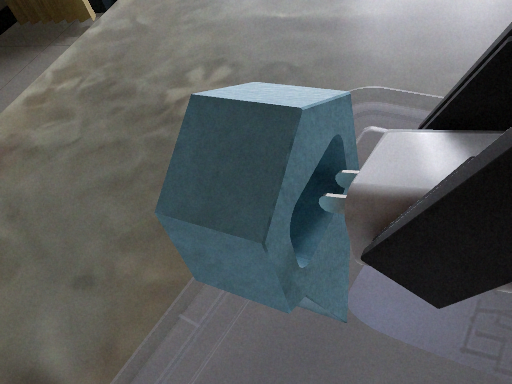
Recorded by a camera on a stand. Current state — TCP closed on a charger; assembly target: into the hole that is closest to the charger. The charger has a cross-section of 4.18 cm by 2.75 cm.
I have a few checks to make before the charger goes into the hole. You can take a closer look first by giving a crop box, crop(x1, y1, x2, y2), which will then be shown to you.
crop(252, 120, 512, 380)
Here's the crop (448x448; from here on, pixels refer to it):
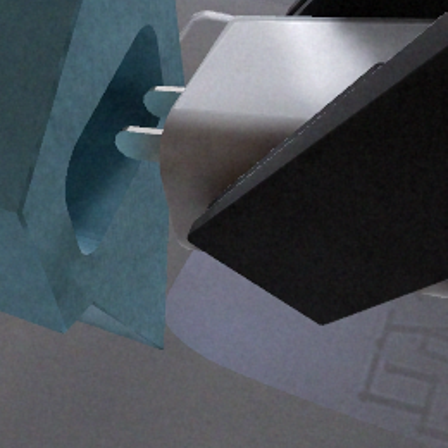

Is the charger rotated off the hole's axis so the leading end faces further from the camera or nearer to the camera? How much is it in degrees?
7° further
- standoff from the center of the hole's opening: 3.0 mm

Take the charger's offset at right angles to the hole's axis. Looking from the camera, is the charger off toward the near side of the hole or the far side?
Near side

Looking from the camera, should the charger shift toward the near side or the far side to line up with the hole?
Far side
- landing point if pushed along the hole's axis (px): (116, 117)
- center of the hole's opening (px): (119, 138)
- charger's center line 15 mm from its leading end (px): (208, 127)

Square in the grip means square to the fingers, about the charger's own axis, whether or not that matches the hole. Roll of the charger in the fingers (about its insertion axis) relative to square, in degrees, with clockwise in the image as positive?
8°

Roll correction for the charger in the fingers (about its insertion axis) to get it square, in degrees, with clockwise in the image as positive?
-8°
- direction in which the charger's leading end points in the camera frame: [-0.81, -0.09, 0.58]

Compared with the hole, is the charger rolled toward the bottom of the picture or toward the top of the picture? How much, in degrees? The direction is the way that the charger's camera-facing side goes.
10° up

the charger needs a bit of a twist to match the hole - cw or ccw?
ccw
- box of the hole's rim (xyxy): [65, 24, 163, 253]
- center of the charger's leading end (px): (131, 120)
